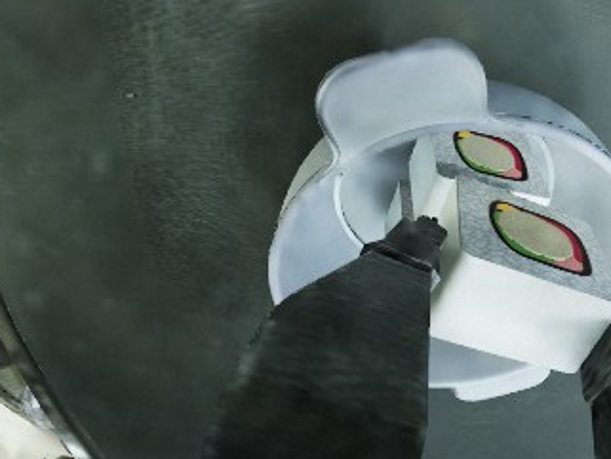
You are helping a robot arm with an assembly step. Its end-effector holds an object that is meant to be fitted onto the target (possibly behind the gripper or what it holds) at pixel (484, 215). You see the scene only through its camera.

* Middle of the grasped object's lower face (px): x=488, y=231
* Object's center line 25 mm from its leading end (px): x=495, y=280
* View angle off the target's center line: 43 degrees
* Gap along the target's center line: 7 mm
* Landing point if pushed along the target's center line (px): x=483, y=215
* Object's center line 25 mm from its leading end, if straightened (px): x=505, y=297
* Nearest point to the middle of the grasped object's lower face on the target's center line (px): x=488, y=231

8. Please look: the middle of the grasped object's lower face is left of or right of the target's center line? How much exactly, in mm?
0 mm

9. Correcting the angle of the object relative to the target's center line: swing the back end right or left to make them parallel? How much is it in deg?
3 degrees right

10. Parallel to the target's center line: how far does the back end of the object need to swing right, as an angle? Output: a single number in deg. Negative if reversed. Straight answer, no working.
+3

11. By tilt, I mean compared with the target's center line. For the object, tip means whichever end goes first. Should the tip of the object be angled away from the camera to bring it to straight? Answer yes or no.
no
